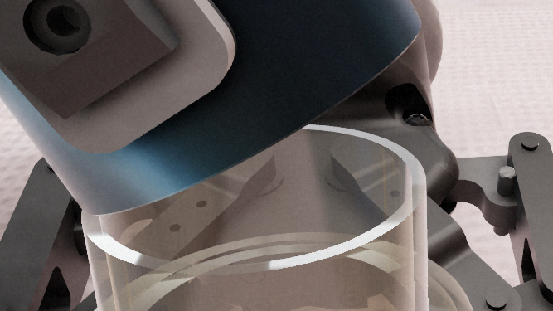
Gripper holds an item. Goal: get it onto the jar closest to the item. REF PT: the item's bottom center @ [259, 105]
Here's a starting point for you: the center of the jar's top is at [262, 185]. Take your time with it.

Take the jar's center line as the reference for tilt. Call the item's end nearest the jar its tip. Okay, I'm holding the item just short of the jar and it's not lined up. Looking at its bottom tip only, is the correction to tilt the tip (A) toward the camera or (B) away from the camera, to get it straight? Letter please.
B
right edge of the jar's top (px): [424, 166]
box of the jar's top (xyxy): [81, 123, 426, 274]
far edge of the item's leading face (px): [264, 70]
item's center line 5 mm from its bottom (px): [242, 79]
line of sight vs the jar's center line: 64°
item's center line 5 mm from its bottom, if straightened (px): [256, 76]
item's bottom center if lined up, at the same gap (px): [255, 104]
